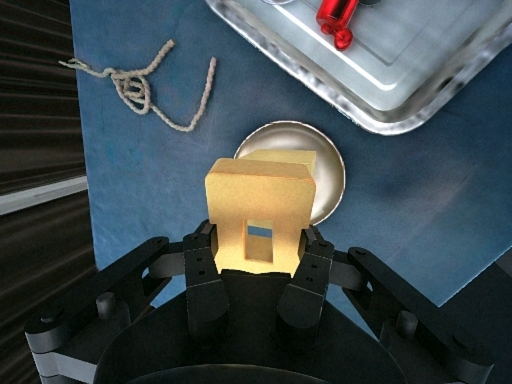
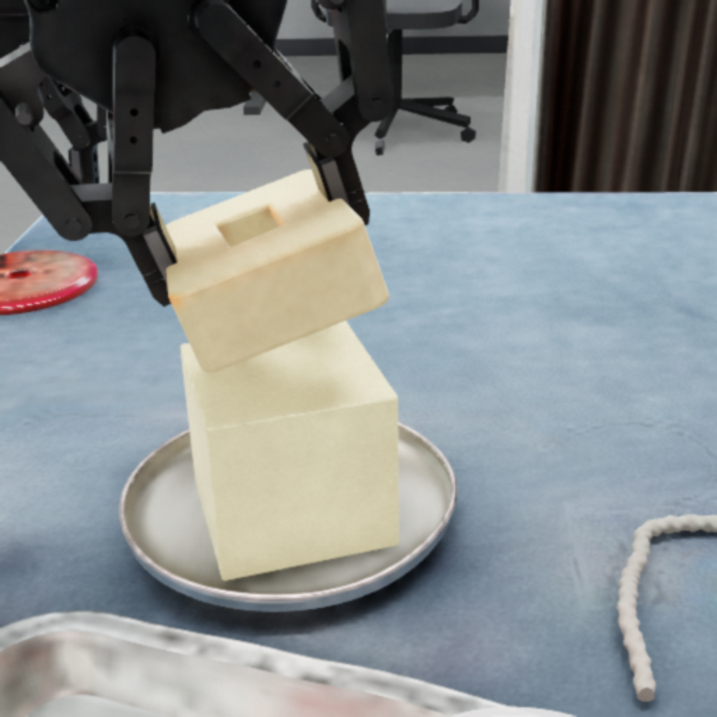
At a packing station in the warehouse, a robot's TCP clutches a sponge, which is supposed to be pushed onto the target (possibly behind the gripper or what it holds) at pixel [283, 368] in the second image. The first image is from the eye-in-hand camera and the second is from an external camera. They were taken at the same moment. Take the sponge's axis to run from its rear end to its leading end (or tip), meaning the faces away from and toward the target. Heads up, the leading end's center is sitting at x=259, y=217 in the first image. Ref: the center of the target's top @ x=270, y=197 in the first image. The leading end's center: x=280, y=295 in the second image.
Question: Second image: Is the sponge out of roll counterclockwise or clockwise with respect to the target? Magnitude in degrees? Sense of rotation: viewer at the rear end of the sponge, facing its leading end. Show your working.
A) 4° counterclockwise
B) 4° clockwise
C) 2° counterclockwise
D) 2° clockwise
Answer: Across its leading end, its midline runs from x=196, y=329 to x=362, y=262
Matched to the target, that would run from x=197, y=331 to x=360, y=261
So it's rolled about 4° clockwise
Answer: B

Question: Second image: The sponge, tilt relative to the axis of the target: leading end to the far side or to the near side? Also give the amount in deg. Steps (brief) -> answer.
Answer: If it were straight, the sponge would be seen about 67° from end-on
It's seen about 72° from end-on
Its rear end leans 72 - 67 = 5° to the far side, so its leading end points to the near side
Answer: Near side, 5°

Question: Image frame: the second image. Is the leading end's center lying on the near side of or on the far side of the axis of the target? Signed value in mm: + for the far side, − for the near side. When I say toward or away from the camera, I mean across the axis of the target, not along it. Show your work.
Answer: The second image: leading end at x=280, y=295, target at x=283, y=368
The first image: leading end at x=259, y=217, target at x=270, y=197
Let g be the gap along the axis, d the offset away from the second image's camera, and s the offset to the right in the second image
s ≈ 0.5 mm
In the second image it looks 27.3 mm out along the axis: 0.89 g + 0.46 d = 27.3
In the first image it looks 19.0 mm out along the axis: 0.46 g + 0.83 d + 0.32 s = 19.0
Solving: g = 26.5 mm, d = 8.0 mm
Answer: +8.0

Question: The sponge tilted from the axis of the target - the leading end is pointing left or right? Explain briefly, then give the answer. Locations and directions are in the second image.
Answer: Leading end at x=280, y=295
30 mm back along its center line: x=250, y=223
If it were straight, that would be at x=275, y=220
The difference has a component of 25.1 px left
At about 2.75 px/mm, that's 25.1 / 2.75 = 9.1 mm
Its rear end leans asin(9.1 / 30) = 18° that way, so its leading end points right
Answer: Right
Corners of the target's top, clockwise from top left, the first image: x=234, y=159, x=311, y=163, x=305, y=236, x=238, y=224
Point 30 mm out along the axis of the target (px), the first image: x=260, y=211
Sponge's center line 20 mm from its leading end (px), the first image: x=258, y=233
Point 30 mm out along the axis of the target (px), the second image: x=278, y=296
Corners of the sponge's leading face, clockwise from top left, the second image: x=190, y=290, x=337, y=231, x=393, y=303, x=204, y=380
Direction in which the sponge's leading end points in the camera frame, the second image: [0.33, 0.86, 0.40]
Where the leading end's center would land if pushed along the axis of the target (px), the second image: x=283, y=358
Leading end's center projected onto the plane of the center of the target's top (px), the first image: x=268, y=204

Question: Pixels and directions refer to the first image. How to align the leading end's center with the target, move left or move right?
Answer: Right

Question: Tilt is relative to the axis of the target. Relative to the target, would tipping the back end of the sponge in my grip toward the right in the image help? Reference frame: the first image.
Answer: No

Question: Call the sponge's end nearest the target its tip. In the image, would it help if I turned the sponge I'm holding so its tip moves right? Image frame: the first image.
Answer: Yes
